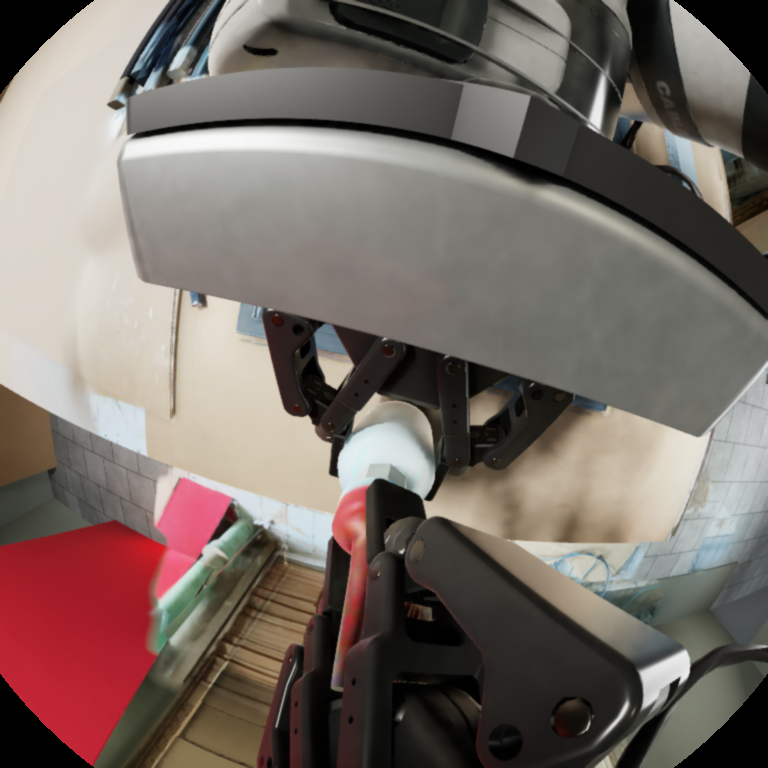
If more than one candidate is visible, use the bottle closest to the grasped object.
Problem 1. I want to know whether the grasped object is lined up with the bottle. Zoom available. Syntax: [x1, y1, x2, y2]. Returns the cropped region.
[230, 470, 490, 730]
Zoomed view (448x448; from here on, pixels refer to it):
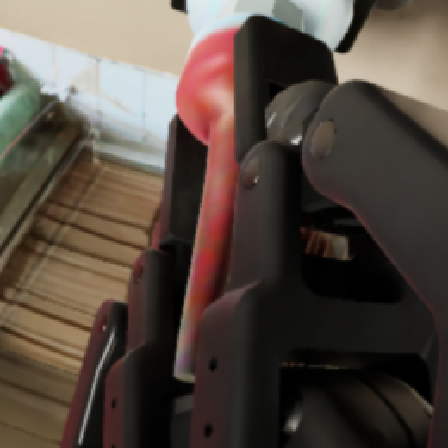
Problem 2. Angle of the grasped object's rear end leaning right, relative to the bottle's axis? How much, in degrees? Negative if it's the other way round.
2
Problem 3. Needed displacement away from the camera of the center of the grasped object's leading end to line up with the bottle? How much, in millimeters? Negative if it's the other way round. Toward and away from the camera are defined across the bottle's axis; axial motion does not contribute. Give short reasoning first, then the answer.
Leading end at (249, 63), bottle at (255, 53)
Gap along the axis ≈ 8.8 mm
Pushed straight on, it lands at (253, 46)
Its miss has a component of 6.7 px towards the camera
Scale that way ≈ 3.29 px/mm
Offset = 6.7 / 3.29 = 2.0 mm
=> 2.0
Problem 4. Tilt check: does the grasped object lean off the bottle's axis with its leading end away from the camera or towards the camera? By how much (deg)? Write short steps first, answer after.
Leading end at (249, 63)
50 mm back along its center line: (219, 229)
If it were straight, that would be at (215, 204)
The difference has a component of 25.5 px away from the camera
At about 3.67 px/mm, that's 25.5 / 3.67 = 6.9 mm
Its rear end leans asin(6.9 / 50) = 8° that way, so its leading end points towards the camera
=> Towards, 8°
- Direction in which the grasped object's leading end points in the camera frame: [0.09, -0.30, 0.95]
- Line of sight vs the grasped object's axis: 39°
